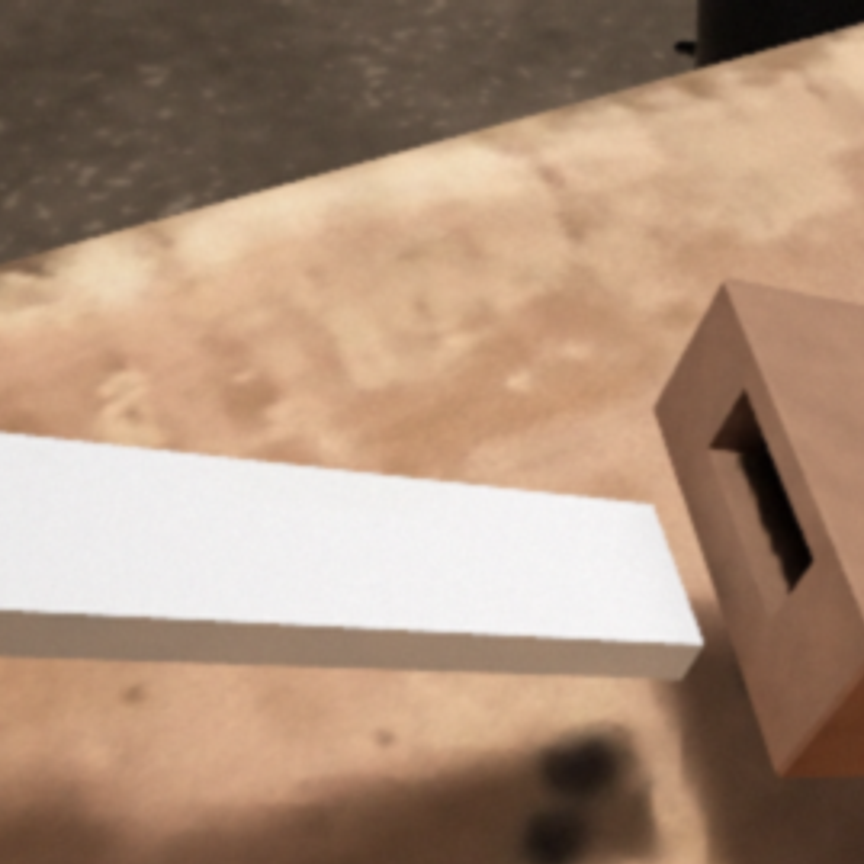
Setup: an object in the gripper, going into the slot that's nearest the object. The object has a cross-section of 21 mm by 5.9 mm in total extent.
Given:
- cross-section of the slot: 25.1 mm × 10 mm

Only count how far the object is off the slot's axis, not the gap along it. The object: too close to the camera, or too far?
Too far
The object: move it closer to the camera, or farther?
Closer
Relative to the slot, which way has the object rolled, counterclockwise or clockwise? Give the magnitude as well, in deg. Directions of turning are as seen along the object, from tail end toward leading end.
Counterclockwise, 3°
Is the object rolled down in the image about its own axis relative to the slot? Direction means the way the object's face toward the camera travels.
No
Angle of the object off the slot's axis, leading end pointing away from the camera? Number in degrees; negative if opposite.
1
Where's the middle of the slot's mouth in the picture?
(756, 500)
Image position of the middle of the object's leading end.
(666, 589)
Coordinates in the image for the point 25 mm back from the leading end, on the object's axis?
(451, 573)
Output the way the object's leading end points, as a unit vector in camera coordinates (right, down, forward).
[0.84, 0.12, 0.53]
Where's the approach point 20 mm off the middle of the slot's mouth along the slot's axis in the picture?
(586, 482)
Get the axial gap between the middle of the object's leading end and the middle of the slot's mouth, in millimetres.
4.5 mm
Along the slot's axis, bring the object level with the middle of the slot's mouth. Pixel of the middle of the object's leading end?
(701, 591)
